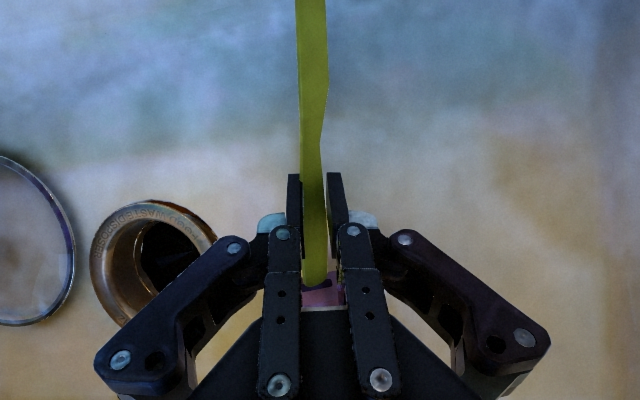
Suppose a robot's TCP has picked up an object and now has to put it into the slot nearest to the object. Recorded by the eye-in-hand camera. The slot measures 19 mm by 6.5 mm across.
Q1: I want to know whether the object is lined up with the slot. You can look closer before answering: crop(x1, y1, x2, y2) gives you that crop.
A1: crop(260, 180, 400, 320)
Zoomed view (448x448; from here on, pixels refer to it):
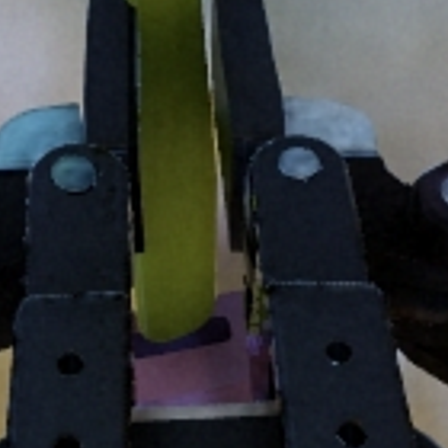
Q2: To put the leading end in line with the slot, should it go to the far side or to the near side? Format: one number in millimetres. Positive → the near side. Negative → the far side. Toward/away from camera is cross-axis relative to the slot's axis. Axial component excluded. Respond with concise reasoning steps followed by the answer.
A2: Leading end at x=177, y=334, slot at x=176, y=337
Gap along the axis ≈ 0.9 mm
Pushed straight in, it lands at x=178, y=338
Its miss has a component of 0.5 px to the near side
Scale that way ≈ 4.1 px/mm
Offset = 0.5 / 4.1 = 0.1 mm
=> -0.1
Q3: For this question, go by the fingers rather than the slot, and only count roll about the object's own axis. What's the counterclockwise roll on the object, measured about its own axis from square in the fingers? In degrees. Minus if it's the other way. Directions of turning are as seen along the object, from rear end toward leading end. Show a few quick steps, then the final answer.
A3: Across its leading end, its midline runs from x=147, y=345 to x=206, y=323
Square in the fingers, that would run from x=144, y=336 to x=210, y=332
So it's rolled about 25° counterclockwise
=> +25
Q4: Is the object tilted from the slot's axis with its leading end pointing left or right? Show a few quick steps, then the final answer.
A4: Leading end at x=177, y=334
50 mm back along its center line: x=169, y=71
If it were straight, that would be at x=139, y=85
The difference has a component of 31.8 px right
At about 6.64 px/mm, that's 31.8 / 6.64 = 4.8 mm
Its rear end leans asin(4.8 / 50) = 6° that way, so its leading end points left
=> Left
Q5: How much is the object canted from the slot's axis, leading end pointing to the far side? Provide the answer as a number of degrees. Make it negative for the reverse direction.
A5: -4
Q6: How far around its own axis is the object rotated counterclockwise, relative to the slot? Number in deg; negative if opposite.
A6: +20
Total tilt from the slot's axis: 7°
